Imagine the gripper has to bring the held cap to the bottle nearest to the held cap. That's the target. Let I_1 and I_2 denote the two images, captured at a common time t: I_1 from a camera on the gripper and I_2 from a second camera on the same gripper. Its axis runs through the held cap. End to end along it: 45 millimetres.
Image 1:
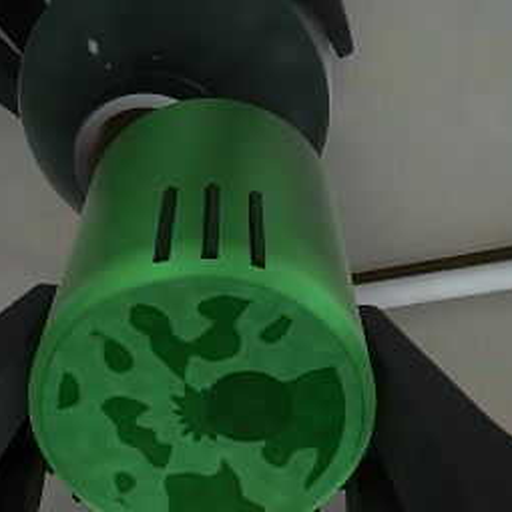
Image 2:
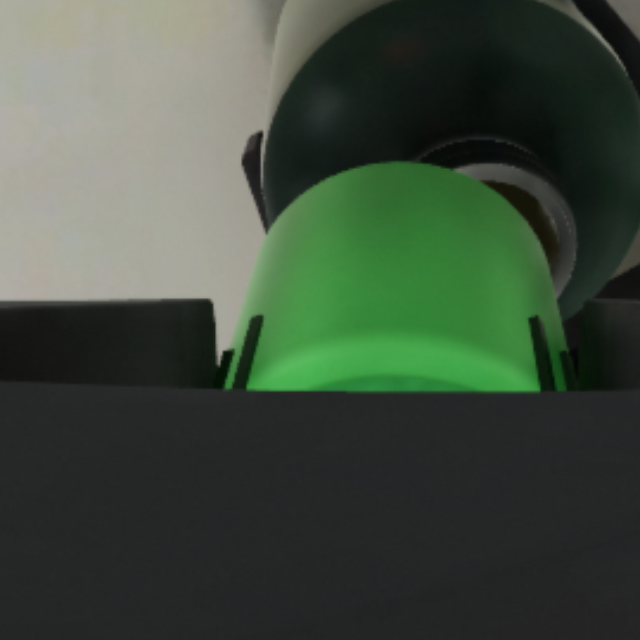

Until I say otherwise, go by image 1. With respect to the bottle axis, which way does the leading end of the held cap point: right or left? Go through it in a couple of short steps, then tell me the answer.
Leading end at (211, 210)
30 mm back along its center line: (205, 329)
If it were straight, that would be at (185, 327)
The difference has a component of 20.0 px right
At about 8.34 px/mm, that's 20.0 / 8.34 = 2.4 mm
Its back end leans asin(2.4 / 30) = 5° that way, so its leading end points left
Answer: Left

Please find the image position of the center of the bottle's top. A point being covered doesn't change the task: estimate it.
(147, 167)

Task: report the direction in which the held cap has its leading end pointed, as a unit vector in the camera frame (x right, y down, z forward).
[0.02, -0.37, 0.93]

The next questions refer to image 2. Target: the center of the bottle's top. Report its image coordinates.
(483, 256)

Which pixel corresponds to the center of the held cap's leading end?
(401, 302)

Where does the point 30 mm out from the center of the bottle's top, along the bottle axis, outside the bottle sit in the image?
(519, 374)

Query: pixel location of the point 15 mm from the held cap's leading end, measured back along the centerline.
(399, 365)

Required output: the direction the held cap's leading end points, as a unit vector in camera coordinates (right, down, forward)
[0.05, -0.34, 0.94]

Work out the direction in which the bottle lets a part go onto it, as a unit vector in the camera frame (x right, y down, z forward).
[-0.04, -0.35, 0.94]

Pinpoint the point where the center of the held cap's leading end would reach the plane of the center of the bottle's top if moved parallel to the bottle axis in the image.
(394, 258)

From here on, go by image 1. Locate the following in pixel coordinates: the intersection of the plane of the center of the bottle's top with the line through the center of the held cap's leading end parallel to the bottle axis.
(218, 175)
